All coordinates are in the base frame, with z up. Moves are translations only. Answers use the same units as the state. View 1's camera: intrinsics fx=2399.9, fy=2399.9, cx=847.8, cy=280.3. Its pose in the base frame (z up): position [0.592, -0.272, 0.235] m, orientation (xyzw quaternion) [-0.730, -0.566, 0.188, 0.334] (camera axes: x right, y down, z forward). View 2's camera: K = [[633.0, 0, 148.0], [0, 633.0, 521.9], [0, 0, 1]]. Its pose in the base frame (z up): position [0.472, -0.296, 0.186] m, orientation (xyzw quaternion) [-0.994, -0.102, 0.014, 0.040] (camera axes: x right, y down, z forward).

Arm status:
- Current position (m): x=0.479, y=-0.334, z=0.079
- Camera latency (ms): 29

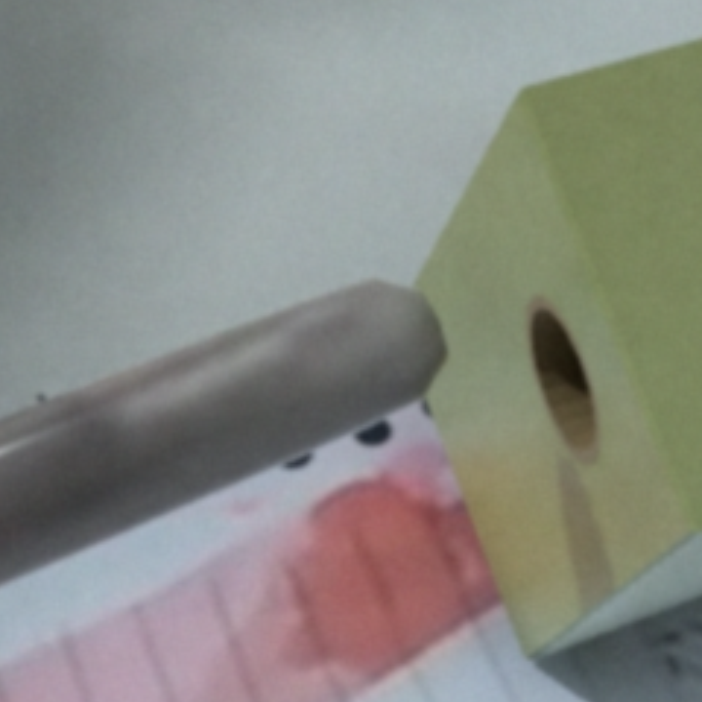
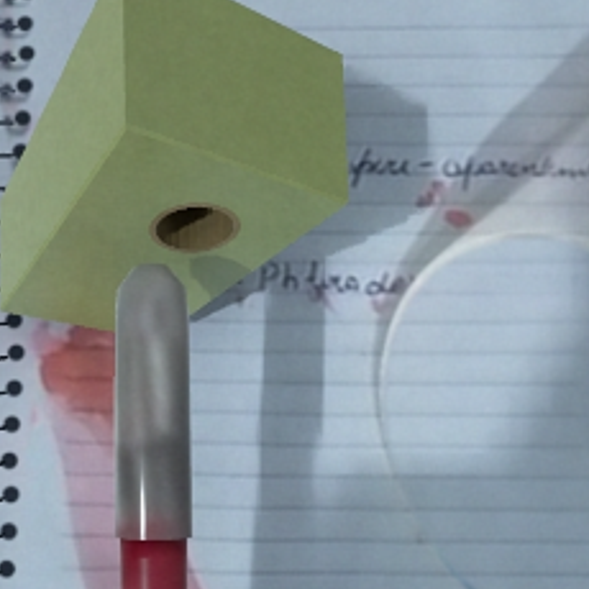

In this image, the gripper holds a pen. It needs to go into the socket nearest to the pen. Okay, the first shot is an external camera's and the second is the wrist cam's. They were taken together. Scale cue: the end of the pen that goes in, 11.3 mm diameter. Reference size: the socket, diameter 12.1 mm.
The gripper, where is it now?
x=0.479, y=-0.334, z=0.079
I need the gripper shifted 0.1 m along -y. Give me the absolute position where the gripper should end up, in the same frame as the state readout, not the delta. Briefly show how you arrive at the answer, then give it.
Now at x=0.479, y=-0.334, z=0.079
Move by x=0.000, y=-0.100, z=0.000
x: 0.479 + 0.000 = 0.479
y: -0.334 - 0.100 = -0.434
z: 0.079 + 0.000 = 0.079
Final answer: x=0.479, y=-0.434, z=0.079
